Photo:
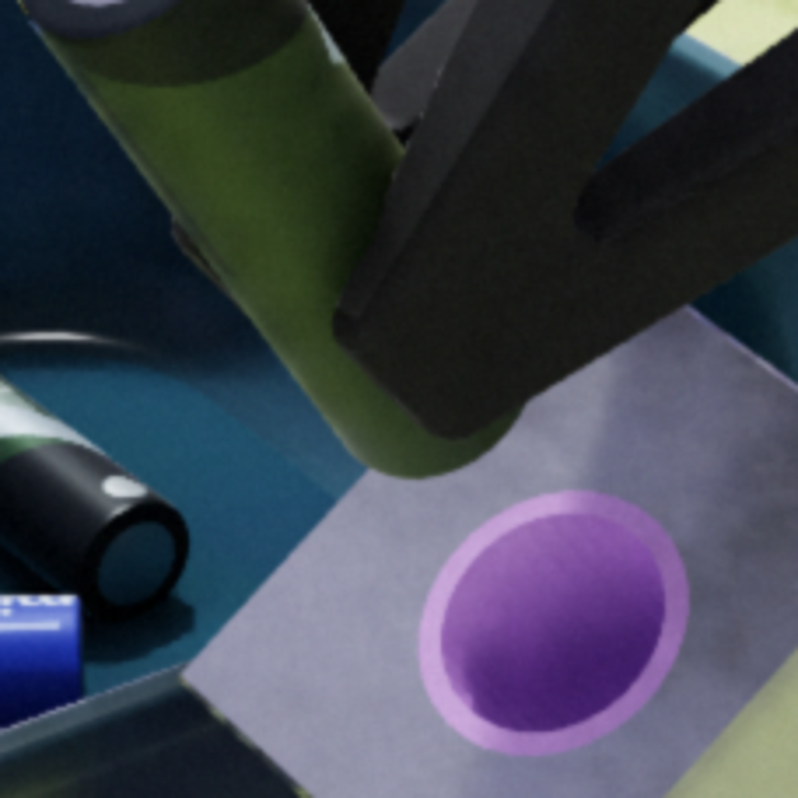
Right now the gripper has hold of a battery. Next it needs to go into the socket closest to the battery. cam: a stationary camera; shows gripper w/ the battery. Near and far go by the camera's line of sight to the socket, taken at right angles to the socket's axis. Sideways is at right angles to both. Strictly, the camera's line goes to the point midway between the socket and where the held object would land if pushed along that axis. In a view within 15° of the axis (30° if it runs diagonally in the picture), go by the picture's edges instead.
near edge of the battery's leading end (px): [495, 461]
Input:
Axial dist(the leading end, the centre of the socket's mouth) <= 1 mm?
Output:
no
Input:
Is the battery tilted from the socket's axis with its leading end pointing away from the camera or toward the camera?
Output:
toward
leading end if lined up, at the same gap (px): [459, 516]
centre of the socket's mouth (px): [551, 621]
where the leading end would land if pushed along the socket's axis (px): [536, 512]
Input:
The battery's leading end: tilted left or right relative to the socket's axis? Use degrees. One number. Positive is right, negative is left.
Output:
-3
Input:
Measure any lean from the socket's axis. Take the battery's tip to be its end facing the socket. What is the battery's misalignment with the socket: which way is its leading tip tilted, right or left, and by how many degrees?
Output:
Left, 3 degrees
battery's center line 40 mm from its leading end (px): [194, 47]
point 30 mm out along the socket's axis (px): [373, 416]
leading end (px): [445, 404]
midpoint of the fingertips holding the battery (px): [307, 339]
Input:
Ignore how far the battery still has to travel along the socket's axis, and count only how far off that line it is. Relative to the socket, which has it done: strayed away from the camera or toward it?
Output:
away
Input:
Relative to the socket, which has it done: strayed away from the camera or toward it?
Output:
away
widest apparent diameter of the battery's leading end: 193 px
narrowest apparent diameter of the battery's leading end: 147 px
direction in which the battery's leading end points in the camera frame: [0.39, 0.56, 0.73]
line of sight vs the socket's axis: 34°
